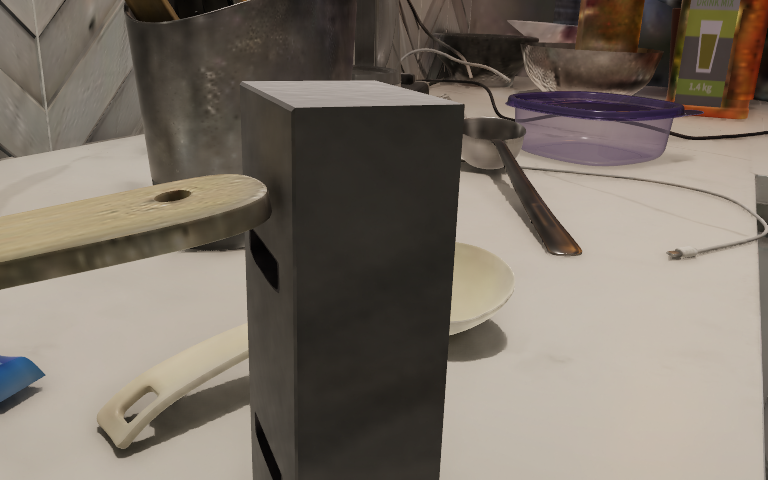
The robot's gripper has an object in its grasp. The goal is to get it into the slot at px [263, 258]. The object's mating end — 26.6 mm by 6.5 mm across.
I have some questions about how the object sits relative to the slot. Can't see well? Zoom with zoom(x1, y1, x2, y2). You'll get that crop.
zoom(10, 30, 380, 400)
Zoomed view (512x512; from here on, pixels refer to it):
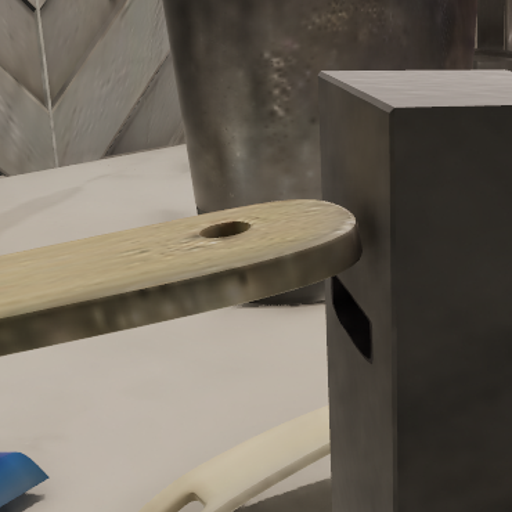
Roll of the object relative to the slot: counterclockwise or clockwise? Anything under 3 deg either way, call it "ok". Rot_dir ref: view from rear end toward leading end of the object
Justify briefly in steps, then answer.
Across its leading end, its midline runs from (350, 209) to (356, 245)
Matched to the slot, that would run from (350, 209) to (357, 246)
So it's rolled about 2° clockwise
Answer: ok
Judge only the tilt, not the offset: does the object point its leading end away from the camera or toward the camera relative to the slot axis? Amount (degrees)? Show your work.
If it were straight, the object would be seen about 78° from end-on
It's seen about 77° from end-on
Its rear end leans 78 - 77 = 1° toward the camera, so its leading end points away from the camera
Answer: away, 1 deg
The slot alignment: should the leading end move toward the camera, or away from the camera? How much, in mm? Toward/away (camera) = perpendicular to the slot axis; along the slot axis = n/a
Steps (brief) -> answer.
Leading end at (353, 227), slot at (350, 316)
Gap along the axis ≈ 1.6 mm
Pushed straight in, it lands at (364, 227)
Its miss has a component of 21.9 px toward the camera
Scale that way ≈ 1.35 px/mm
Offset = 21.9 / 1.35 = 16.2 mm
Answer: away, 16.2 mm
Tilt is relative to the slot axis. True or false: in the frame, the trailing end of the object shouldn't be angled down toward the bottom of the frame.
True
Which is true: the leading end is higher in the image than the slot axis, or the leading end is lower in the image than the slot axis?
higher
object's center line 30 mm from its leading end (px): (147, 275)
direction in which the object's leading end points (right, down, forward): [0.89, -0.25, 0.37]
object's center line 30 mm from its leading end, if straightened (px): (140, 242)
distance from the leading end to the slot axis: 21.4 mm
